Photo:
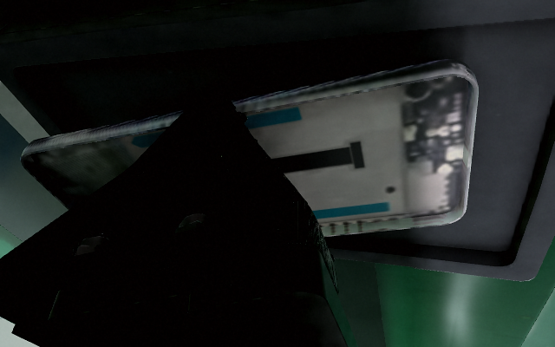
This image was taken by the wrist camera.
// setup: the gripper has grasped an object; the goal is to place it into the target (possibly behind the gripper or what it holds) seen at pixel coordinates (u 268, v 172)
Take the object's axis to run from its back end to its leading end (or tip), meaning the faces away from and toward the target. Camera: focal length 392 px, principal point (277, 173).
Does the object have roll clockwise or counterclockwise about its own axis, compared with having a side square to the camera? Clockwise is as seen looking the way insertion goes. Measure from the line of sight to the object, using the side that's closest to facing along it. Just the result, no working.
Counterclockwise
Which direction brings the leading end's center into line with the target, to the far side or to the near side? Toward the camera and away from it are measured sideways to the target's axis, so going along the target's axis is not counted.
Far side
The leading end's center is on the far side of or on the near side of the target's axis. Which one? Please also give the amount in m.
0.0217 m to the near side
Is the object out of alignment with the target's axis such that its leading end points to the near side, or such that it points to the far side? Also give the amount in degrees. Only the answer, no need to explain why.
7° to the far side
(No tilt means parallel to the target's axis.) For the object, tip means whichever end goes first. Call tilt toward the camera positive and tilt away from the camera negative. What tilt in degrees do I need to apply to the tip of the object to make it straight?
+7°
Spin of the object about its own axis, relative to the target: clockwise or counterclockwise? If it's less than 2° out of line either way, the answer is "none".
none
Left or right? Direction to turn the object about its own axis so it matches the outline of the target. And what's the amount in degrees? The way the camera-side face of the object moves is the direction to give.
1° right
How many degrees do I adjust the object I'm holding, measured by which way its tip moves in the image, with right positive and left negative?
10°
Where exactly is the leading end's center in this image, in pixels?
(248, 175)
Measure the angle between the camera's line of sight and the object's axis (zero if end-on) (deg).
48
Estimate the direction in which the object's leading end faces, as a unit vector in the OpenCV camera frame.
[0.07, -0.73, 0.68]
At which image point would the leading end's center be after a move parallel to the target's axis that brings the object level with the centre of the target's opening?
(263, 138)
